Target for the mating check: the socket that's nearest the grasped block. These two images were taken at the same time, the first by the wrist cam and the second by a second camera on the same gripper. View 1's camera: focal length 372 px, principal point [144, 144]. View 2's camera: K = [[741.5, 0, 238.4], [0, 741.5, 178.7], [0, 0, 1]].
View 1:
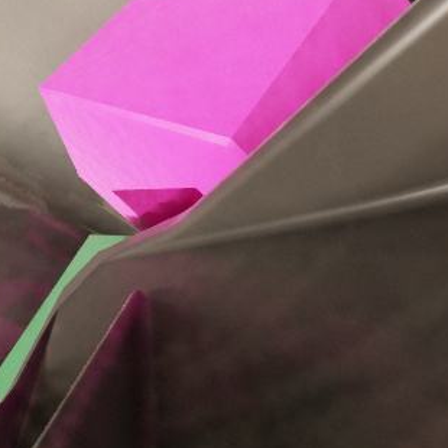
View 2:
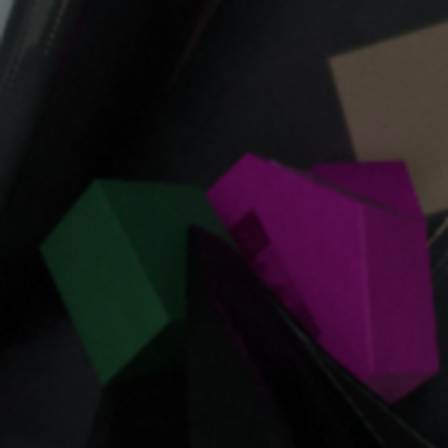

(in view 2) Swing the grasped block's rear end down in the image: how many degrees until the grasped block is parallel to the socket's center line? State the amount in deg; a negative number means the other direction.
-7
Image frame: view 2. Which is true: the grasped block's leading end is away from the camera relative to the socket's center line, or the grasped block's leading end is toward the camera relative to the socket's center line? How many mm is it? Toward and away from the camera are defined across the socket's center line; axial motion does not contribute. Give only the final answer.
10.7 mm away
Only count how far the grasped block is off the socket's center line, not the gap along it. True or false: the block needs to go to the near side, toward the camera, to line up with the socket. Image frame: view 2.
True
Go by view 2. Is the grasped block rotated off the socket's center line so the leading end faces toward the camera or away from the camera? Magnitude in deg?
1° away
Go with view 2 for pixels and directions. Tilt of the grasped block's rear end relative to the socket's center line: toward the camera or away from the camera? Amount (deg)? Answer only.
1° toward
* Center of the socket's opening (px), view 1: [190, 235]
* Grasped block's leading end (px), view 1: [163, 269]
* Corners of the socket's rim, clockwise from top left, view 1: [110, 190], [195, 187], [312, 303], [187, 261]
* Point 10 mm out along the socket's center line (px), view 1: [160, 278]
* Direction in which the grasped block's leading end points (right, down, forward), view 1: [0.51, -0.74, 0.43]
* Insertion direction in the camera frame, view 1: [0.61, -0.72, 0.35]
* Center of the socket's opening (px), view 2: [250, 297]
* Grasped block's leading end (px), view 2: [204, 273]
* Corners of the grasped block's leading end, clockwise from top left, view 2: [200, 185], [272, 306], [208, 363], [145, 244]
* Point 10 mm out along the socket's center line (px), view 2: [225, 295]
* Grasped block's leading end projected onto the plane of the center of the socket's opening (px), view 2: [221, 275]
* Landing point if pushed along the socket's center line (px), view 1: [181, 244]
